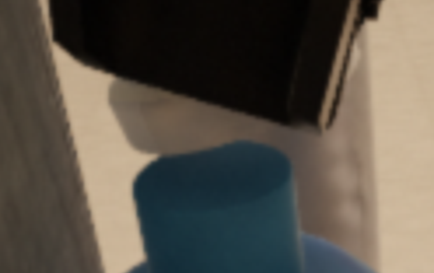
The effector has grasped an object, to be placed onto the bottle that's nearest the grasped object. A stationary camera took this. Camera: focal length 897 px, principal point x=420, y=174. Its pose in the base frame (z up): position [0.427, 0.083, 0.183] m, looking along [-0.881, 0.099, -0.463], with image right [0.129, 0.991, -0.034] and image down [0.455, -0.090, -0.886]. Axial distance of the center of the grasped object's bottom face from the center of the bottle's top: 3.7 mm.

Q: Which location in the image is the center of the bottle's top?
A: x=213, y=171
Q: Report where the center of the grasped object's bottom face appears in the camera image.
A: x=246, y=97
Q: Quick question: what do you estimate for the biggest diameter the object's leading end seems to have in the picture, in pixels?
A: 247
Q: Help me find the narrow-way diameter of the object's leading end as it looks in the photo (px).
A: 71
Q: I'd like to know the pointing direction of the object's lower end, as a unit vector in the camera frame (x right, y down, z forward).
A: [0.30, 0.86, 0.42]
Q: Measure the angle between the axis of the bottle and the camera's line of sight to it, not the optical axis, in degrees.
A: 64
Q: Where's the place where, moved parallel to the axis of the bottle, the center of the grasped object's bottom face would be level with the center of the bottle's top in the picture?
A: x=250, y=129
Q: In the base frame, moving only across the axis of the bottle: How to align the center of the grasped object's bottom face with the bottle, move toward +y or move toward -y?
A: -y
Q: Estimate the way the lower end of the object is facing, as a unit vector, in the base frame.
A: [0.06, 0.26, -0.96]
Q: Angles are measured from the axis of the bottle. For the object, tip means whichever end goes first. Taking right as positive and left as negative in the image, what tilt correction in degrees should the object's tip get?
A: -15°
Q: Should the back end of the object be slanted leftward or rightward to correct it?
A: It should be slanted rightward.
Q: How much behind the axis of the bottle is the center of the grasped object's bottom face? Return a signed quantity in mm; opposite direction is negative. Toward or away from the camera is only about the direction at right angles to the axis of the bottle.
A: 9
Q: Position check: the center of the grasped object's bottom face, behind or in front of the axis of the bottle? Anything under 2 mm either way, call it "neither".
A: Behind
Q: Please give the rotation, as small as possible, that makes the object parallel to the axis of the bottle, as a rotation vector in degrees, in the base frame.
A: [-15, 3, 0]
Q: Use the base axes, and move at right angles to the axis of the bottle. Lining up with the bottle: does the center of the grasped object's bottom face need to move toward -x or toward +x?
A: +x
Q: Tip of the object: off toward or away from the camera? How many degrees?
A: Toward, 5°
